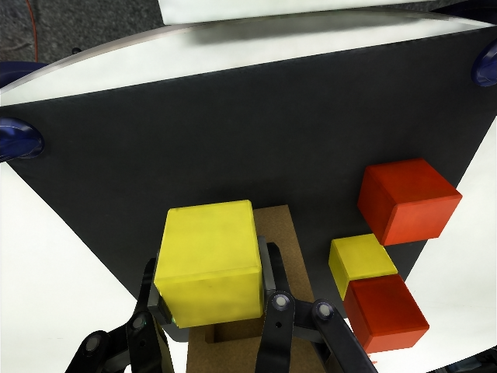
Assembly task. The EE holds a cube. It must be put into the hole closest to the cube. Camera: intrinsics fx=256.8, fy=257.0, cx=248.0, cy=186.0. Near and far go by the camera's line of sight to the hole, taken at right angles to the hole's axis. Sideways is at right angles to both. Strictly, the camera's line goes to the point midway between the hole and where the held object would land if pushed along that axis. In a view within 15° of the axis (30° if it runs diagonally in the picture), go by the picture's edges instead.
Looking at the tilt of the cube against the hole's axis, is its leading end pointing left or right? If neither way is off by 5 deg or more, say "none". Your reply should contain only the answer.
none

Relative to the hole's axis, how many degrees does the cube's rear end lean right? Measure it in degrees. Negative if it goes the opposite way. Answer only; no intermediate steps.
+3.9

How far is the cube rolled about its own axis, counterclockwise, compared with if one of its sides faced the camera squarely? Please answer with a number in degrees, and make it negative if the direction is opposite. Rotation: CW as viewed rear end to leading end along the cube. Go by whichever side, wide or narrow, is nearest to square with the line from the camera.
-11.6

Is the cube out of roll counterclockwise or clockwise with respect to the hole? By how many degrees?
counterclockwise, 1.1 deg

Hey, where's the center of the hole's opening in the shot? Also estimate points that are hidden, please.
[243, 297]

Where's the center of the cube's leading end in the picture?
[219, 284]

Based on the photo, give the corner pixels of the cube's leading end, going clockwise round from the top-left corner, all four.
[185, 256], [253, 248], [262, 318], [177, 329]

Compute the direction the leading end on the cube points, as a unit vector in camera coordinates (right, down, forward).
[0.06, 0.77, 0.63]

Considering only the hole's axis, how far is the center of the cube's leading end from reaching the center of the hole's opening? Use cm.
2.3 cm

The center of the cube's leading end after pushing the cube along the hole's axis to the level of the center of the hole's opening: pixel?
[226, 300]

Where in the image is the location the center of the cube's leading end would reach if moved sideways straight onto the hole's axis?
[238, 280]
